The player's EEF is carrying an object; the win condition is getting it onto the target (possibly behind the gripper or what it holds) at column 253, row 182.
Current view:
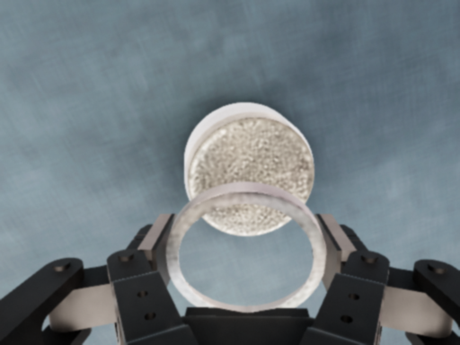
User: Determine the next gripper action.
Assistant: Swing the object's tail end 9.5° to the right, pivoting on its leading end. Shift the object 13 mm to the right and 19 mm nearer to the camera. Then slide it straight on.
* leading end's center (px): [245, 250]
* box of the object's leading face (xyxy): [168, 181, 322, 307]
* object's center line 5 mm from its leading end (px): [245, 258]
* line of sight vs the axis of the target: 26.1°
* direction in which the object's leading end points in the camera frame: [0.03, -0.41, 0.91]
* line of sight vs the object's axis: 37.2°
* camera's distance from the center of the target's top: 15.0 cm
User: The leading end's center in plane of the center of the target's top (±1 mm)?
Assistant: no
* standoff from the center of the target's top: 18 mm
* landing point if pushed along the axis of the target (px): [238, 227]
